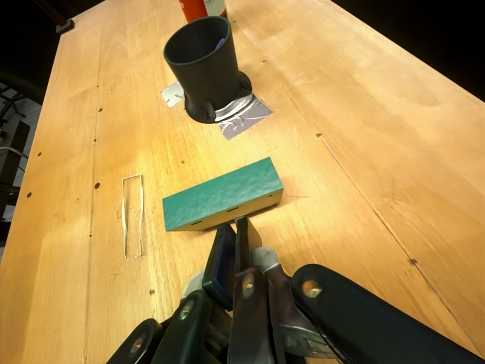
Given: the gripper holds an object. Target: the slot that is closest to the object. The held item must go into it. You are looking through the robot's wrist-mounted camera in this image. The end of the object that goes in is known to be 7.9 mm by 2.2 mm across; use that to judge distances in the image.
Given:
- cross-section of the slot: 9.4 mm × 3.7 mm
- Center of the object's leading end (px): (239, 216)
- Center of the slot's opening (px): (232, 209)
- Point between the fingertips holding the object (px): (240, 232)
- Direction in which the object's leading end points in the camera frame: [-0.29, -0.87, 0.39]
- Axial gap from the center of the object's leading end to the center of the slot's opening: 7.1 mm
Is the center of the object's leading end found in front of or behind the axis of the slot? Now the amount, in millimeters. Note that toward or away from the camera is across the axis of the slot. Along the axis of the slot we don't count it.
Hard to tell from this view: probably between 8.0 mm in front and 7.0 mm behind. A closer look or another angle would help.
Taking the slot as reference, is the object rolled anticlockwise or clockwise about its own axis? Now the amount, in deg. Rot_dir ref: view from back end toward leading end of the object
Hard to tell from this view: probably between 42° clockwise and 0°. I'd look again from closer, or from another side.
